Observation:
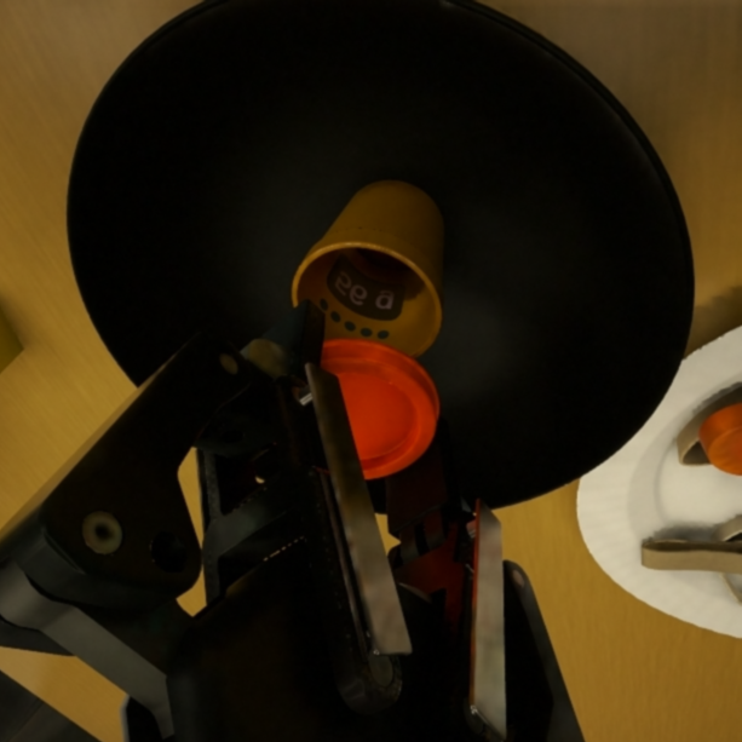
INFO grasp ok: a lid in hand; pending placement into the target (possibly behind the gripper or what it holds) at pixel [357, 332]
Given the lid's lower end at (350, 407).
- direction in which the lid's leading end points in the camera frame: [0.01, -0.69, 0.73]
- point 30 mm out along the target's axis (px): (333, 404)
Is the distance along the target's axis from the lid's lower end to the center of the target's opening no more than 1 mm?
no
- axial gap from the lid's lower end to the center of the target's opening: 12 mm
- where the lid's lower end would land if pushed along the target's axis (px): (358, 380)
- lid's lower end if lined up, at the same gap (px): (348, 359)
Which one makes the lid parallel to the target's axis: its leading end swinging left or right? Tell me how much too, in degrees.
right, 10.9°
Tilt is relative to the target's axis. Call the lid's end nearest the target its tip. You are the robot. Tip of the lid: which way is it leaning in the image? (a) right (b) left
b
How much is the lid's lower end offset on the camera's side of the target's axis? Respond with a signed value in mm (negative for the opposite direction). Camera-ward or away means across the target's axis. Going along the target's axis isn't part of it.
-18
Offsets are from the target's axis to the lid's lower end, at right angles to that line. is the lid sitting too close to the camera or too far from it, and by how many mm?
too far from the camera, 18 mm
